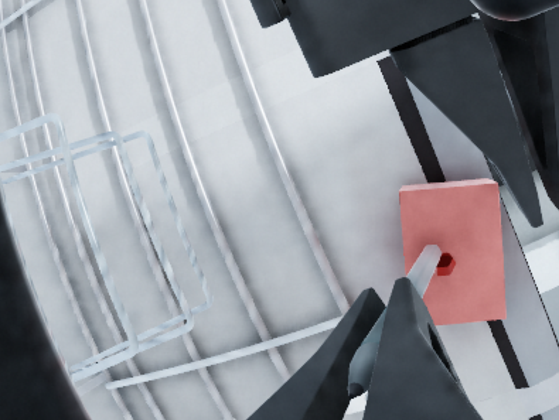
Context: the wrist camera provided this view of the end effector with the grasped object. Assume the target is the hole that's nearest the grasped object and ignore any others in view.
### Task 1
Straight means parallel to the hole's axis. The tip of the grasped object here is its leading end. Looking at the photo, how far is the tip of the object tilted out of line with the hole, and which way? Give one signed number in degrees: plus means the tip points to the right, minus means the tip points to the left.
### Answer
7°

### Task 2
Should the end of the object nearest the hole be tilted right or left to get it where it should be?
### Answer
left

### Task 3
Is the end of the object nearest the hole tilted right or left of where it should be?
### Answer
right

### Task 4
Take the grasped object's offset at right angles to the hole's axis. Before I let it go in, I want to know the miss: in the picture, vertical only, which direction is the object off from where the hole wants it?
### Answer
Up

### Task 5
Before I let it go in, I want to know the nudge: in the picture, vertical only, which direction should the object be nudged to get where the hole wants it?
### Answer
Down

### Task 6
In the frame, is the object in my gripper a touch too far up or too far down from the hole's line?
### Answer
up

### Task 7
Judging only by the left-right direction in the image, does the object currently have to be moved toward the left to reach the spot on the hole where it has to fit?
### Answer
No
